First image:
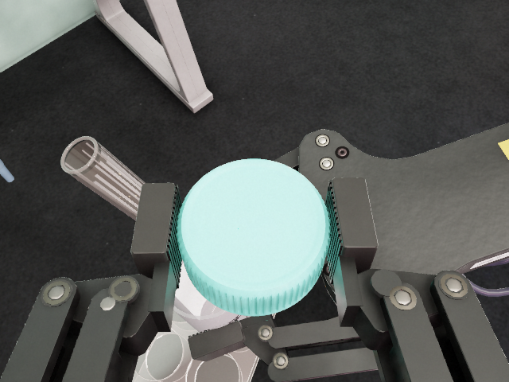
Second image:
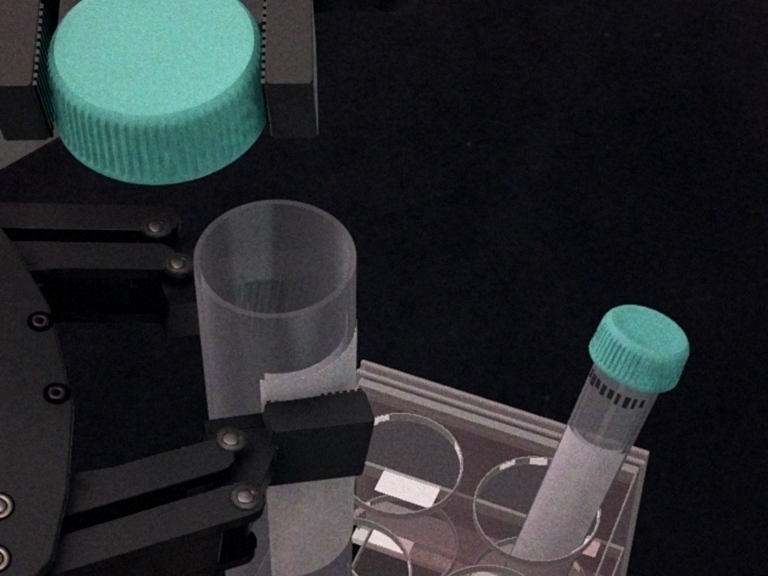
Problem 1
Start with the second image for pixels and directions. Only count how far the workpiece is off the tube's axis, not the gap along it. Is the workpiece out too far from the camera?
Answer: Yes

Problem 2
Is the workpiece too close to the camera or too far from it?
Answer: Too far

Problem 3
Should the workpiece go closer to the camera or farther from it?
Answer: Closer

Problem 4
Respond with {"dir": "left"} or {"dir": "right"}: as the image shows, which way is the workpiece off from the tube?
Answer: {"dir": "left"}

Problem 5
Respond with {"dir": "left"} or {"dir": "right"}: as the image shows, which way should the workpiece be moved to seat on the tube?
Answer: {"dir": "right"}

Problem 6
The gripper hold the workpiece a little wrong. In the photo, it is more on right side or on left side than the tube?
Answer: Left side

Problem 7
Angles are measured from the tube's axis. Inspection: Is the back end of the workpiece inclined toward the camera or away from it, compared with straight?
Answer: The back end is inclined 3° toward the camera.
